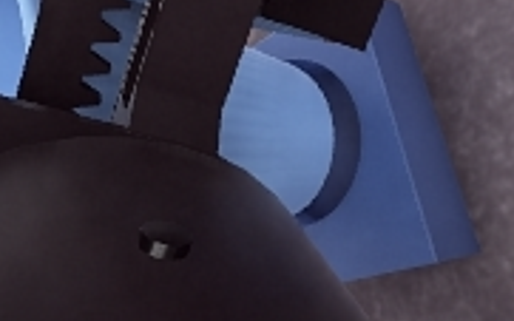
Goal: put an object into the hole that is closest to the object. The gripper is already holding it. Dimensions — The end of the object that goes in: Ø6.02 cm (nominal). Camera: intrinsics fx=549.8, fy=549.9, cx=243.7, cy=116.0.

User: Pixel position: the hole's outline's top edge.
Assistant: (295, 59)
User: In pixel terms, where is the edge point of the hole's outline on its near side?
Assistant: (361, 147)
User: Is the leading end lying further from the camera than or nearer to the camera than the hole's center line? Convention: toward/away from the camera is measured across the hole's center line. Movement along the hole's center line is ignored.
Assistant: Nearer
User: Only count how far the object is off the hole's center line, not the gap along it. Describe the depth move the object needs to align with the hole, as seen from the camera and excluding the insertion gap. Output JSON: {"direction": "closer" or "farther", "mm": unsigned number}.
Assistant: {"direction": "farther", "mm": 4.9}
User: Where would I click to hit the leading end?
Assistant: (271, 141)
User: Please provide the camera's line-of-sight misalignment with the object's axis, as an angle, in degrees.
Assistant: 42 degrees
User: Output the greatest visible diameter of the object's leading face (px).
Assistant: 157 px
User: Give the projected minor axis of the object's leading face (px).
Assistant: 117 px
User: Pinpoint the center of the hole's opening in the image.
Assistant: (289, 142)
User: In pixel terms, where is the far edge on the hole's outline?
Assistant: (231, 137)
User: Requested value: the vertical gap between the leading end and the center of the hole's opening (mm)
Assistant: 15.8 mm
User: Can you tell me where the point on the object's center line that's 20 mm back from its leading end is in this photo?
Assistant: (230, 138)
